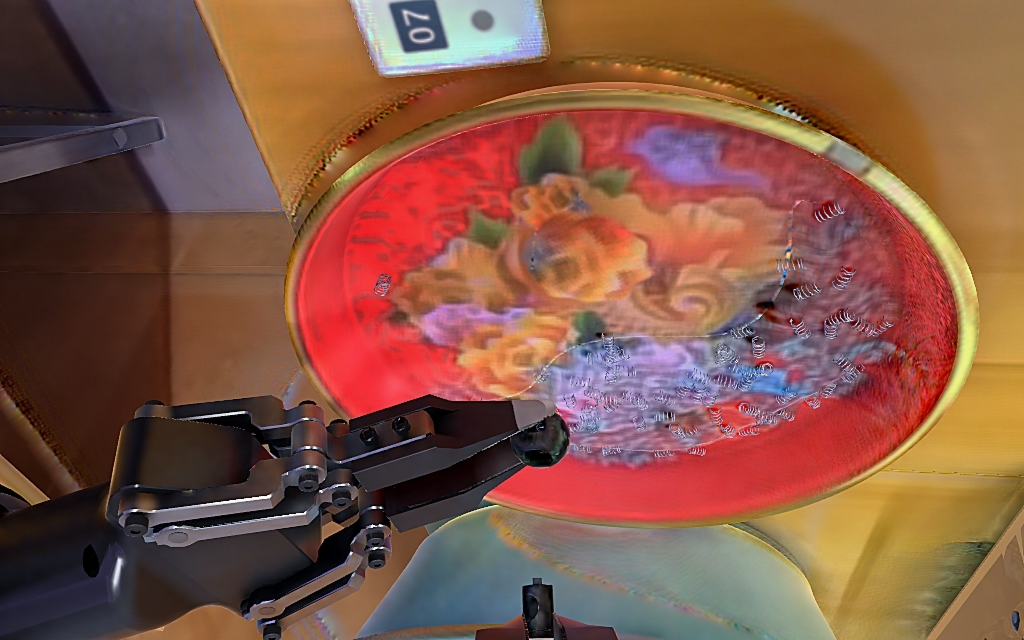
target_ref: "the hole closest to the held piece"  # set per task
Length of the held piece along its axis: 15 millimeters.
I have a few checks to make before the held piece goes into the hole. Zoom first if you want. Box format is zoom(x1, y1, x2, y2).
zoom(390, 300, 730, 640)
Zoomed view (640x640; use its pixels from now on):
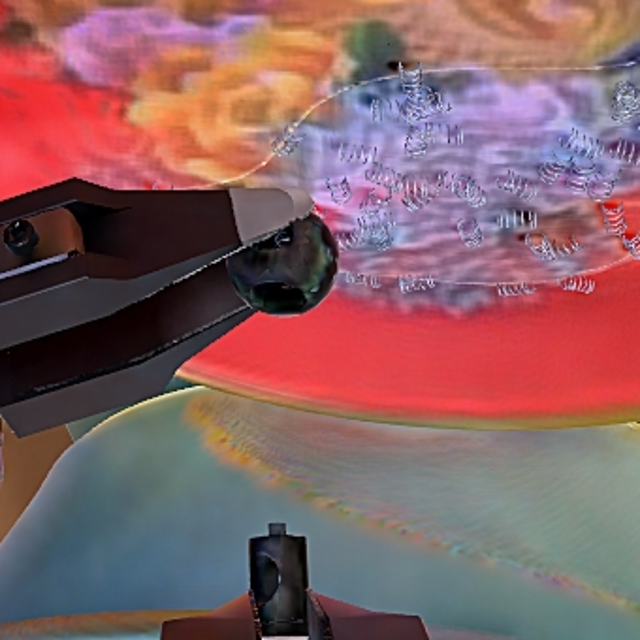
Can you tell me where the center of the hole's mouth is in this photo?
[278, 297]
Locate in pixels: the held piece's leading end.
[276, 523]
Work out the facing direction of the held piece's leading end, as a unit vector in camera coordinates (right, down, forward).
[-0.03, -0.90, 0.43]
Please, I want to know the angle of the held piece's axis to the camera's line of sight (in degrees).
82 degrees
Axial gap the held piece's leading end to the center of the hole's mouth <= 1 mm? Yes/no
no
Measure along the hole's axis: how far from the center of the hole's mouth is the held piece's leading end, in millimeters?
38 mm
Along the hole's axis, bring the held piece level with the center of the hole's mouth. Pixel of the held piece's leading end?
[302, 292]
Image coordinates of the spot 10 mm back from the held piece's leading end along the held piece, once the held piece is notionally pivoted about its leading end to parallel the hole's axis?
[269, 593]
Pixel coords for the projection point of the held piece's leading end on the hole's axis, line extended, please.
[250, 527]
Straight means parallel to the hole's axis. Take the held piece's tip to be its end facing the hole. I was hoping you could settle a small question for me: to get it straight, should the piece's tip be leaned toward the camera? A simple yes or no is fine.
No
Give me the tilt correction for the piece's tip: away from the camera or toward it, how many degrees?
Away from the camera, 14°
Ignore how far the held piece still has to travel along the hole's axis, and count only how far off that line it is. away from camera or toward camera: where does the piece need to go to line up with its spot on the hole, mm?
away from camera, 2 mm
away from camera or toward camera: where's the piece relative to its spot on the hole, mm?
toward camera, 2 mm
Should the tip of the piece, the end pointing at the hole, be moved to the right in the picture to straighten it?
Yes
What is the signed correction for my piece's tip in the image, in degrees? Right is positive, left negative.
9°
